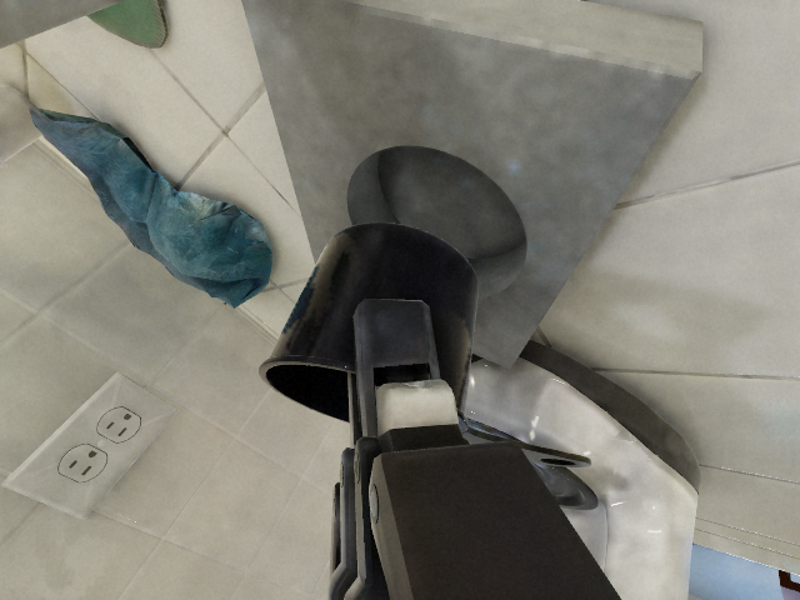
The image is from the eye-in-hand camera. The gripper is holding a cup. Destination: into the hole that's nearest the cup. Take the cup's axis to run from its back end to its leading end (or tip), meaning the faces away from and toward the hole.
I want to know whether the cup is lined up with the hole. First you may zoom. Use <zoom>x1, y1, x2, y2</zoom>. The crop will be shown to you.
<zoom>280, 90, 630, 440</zoom>
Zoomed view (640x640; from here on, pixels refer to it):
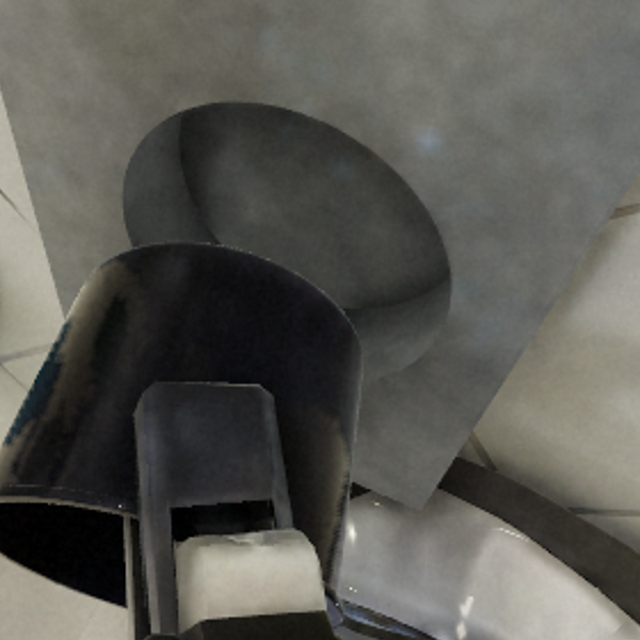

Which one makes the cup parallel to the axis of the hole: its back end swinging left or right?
Left

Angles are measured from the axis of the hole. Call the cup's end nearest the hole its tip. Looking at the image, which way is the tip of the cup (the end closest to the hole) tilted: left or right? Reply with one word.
left

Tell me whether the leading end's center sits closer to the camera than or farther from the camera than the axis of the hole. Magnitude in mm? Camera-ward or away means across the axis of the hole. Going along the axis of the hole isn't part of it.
22 mm farther

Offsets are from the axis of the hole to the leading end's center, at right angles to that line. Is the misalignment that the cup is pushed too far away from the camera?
Yes

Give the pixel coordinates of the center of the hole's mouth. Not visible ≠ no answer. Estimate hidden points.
(273, 266)

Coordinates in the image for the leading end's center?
(220, 336)

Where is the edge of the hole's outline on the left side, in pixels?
(124, 174)

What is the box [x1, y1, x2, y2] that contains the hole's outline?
[122, 101, 451, 383]

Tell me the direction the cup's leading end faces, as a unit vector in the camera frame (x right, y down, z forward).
[0.24, -0.83, 0.50]

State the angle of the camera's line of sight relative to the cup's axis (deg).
56

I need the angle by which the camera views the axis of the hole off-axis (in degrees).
48

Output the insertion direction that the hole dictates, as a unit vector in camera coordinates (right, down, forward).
[0.44, -0.74, 0.51]

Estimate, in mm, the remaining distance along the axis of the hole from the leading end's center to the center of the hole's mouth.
9 mm

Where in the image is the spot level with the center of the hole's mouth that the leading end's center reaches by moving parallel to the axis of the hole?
(235, 312)
